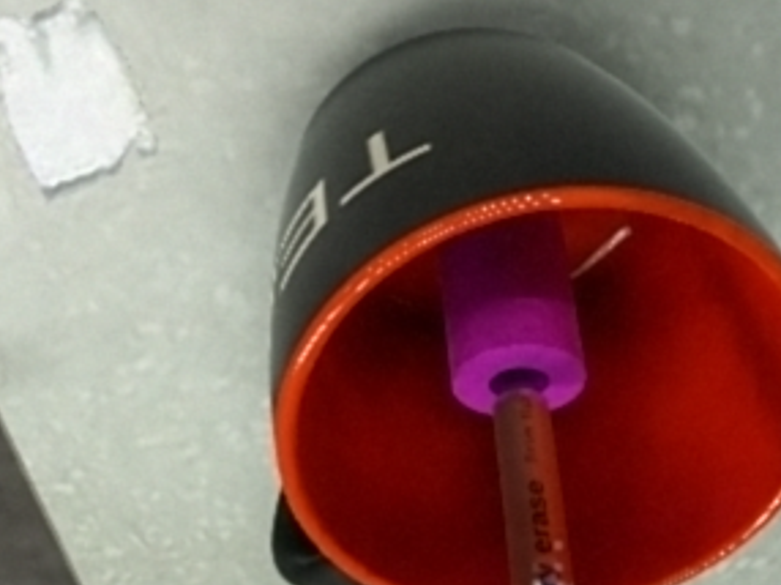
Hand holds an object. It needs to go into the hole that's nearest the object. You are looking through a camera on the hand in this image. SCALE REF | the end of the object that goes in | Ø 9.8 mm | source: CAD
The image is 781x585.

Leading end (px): (520, 403)
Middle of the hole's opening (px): (519, 383)
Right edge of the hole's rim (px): (549, 381)
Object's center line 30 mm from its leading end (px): (538, 548)
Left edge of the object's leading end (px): (491, 406)
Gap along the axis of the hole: 5.6 mm
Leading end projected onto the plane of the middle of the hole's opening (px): (516, 376)
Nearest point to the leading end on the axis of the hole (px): (522, 410)

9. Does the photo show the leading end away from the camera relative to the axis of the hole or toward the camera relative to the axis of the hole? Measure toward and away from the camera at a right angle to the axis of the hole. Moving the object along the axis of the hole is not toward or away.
Toward

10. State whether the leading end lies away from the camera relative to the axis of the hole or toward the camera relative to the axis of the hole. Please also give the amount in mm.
Toward, 2.5 mm

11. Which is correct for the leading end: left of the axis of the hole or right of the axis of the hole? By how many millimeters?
Left, 0.3 mm

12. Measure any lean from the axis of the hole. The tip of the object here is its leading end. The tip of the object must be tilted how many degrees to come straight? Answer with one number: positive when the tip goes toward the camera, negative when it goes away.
+8°

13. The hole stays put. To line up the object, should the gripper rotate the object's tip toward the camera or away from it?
Rotate the tip 8° toward the camera.
